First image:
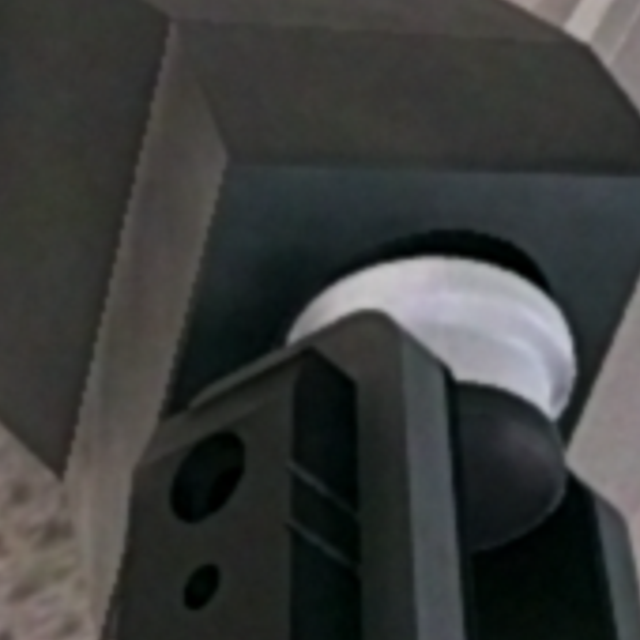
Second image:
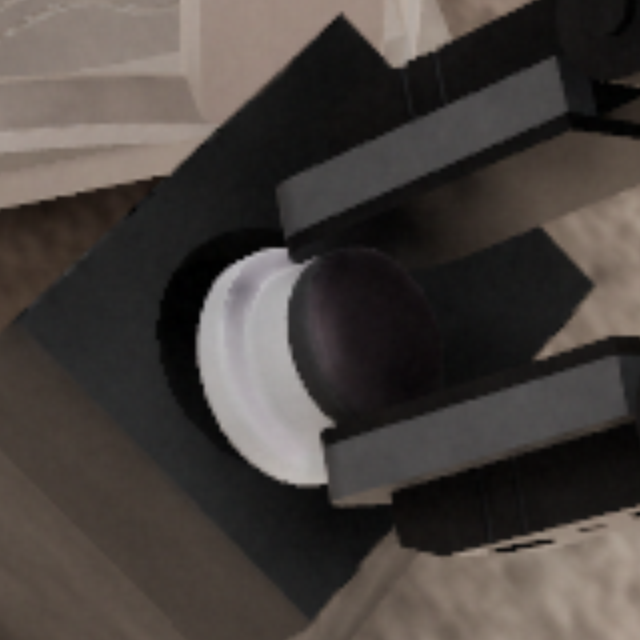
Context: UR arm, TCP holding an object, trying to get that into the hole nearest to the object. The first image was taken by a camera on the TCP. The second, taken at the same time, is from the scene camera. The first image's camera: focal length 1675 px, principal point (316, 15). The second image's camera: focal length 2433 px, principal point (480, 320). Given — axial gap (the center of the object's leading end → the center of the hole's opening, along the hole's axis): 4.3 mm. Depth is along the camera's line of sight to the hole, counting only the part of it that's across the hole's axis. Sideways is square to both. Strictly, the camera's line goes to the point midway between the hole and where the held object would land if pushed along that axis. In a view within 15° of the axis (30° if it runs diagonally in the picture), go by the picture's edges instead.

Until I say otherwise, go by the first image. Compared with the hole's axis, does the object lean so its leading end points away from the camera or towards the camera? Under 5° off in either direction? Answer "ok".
ok

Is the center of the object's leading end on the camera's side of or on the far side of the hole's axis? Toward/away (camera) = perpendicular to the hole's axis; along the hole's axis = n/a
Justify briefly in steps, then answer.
The first image: leading end at (426, 347), hole at (412, 349)
The second image: leading end at (283, 371), hole at (278, 349)
Let g be the gap along the axis, d the offset away from the first image's camera, and s the offset to the right in the first image
s ≈ 1.2 mm
In the first image it looks 0.4 mm out along the axis: 0.74 g + 0.67 d = 0.4
In the second image it looks 2.0 mm across the axis (down is positive): -0.68 d - 0.73 s = 2.0
Solving: g = 4.4 mm, d = -4.2 mm
=> Camera's side

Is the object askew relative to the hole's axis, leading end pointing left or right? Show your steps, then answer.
Leading end at (426, 347)
10 mm back along its center line: (435, 451)
If it were straight, that would be at (470, 437)
The difference has a component of 37.5 px left
At about 13.09 px/mm, that's 37.5 / 13.09 = 2.9 mm
Its back end leans asin(2.9 / 10) = 17° that way, so its leading end points right
=> Right
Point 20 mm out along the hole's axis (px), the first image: (499, 532)
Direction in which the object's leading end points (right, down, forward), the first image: [-0.02, -0.64, 0.77]
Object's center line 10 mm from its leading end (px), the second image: (355, 344)
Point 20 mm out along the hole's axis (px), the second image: (373, 277)
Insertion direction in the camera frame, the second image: [-0.50, 0.34, 0.79]
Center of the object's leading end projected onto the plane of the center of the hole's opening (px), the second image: (263, 385)
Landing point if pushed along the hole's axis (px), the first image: (409, 312)
